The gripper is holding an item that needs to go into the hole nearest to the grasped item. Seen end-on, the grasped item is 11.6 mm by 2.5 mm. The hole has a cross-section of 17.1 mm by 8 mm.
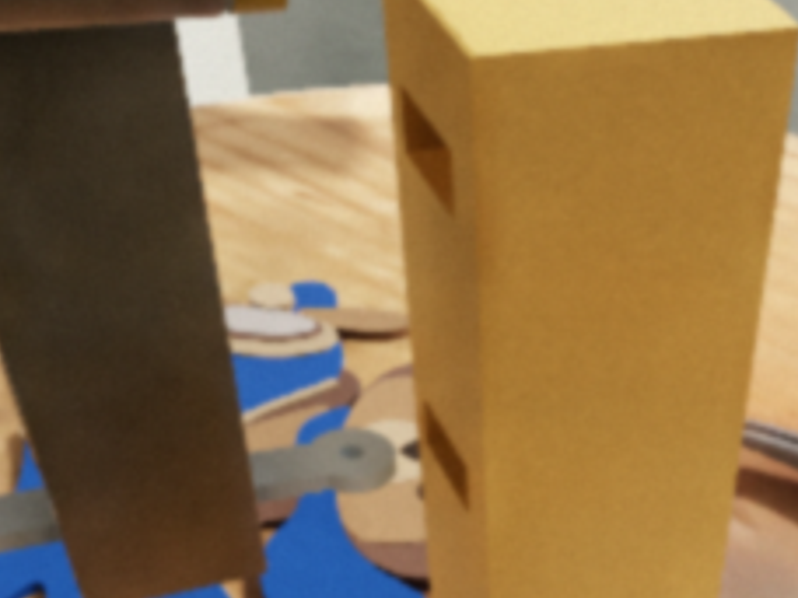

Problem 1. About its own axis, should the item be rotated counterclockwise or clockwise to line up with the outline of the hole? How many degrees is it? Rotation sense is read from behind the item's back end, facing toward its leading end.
Clockwise, 2 deg
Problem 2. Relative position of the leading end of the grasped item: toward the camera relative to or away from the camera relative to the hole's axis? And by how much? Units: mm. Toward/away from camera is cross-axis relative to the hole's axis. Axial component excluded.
Toward, 1 mm
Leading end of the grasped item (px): (394, 452)
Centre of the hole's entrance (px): (446, 455)
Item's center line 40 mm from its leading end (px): (85, 508)
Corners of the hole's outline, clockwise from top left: (423, 396), (466, 467), (469, 515), (427, 444)
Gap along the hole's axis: 7 mm
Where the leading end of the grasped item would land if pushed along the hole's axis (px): (444, 442)
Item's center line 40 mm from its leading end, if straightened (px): (87, 514)
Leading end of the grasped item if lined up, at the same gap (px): (395, 465)
